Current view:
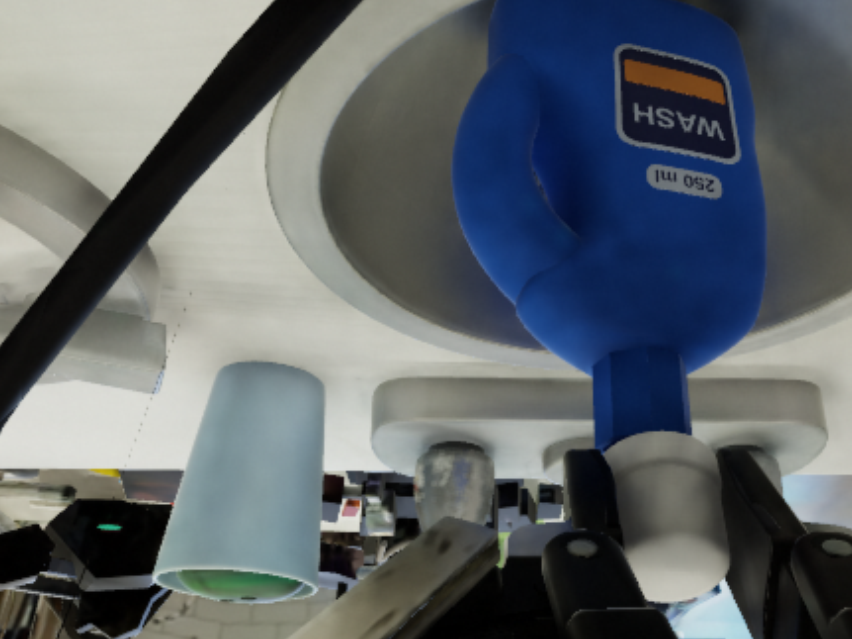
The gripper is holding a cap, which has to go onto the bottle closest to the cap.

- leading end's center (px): x=655, y=474
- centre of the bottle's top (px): x=644, y=450
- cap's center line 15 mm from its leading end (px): x=665, y=534
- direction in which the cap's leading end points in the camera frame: [0.01, -0.61, 0.79]
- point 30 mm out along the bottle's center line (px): x=654, y=601
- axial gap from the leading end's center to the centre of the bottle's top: 5.3 mm
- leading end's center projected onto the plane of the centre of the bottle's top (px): x=653, y=450
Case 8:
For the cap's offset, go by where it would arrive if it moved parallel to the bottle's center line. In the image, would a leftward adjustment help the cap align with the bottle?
Yes
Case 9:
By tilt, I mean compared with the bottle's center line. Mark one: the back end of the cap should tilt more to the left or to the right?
left
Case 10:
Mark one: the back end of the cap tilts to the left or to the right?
right
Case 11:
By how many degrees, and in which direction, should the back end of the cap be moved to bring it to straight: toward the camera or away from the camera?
24°, away from the camera
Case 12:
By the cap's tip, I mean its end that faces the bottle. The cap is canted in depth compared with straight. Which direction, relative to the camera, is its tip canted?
Away from the camera
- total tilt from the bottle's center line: 24 deg
